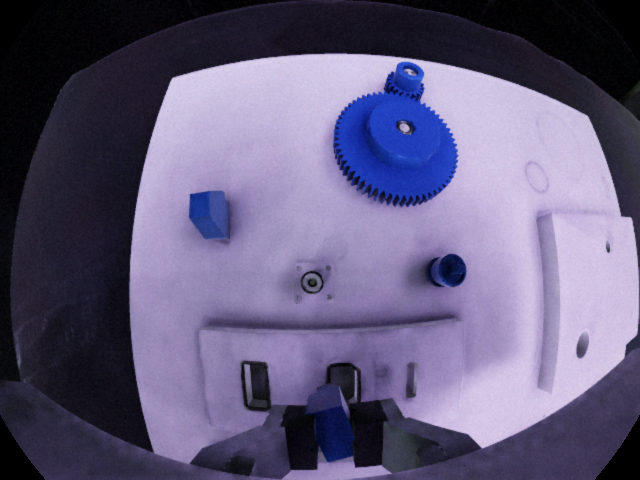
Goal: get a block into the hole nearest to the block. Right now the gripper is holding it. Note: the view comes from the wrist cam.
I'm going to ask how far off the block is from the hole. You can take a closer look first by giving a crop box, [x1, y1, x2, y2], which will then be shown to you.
[280, 340, 410, 470]
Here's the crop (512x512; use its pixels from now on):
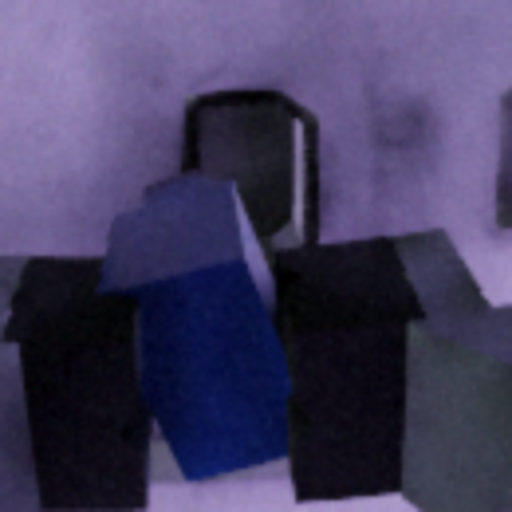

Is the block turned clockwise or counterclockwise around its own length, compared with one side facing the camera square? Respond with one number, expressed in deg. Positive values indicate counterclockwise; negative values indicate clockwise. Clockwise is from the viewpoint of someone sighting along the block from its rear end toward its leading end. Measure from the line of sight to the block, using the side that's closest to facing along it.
+17

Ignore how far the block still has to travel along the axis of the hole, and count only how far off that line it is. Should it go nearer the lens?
Yes

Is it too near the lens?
No

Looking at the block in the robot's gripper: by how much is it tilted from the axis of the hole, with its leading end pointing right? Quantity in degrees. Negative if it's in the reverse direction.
0

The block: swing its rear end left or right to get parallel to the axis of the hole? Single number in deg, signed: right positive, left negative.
0

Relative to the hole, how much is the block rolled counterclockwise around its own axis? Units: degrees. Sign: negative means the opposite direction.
+18

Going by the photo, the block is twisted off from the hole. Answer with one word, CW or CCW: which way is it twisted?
CCW

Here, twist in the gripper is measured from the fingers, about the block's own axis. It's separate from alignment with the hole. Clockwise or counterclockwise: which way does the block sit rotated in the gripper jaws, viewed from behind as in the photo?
Counterclockwise

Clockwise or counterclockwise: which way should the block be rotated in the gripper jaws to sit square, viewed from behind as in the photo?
Clockwise

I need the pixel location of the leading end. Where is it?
(205, 240)

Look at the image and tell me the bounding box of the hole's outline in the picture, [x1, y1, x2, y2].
[198, 104, 303, 272]

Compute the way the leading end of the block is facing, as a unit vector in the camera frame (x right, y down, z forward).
[0.03, 0.17, 0.98]

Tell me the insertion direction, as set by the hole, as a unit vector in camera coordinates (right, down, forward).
[0.02, 0.18, 0.98]

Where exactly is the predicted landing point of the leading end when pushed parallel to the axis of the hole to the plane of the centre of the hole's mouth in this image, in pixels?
(204, 229)

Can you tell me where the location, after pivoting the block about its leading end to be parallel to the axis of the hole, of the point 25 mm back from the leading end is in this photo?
(212, 368)
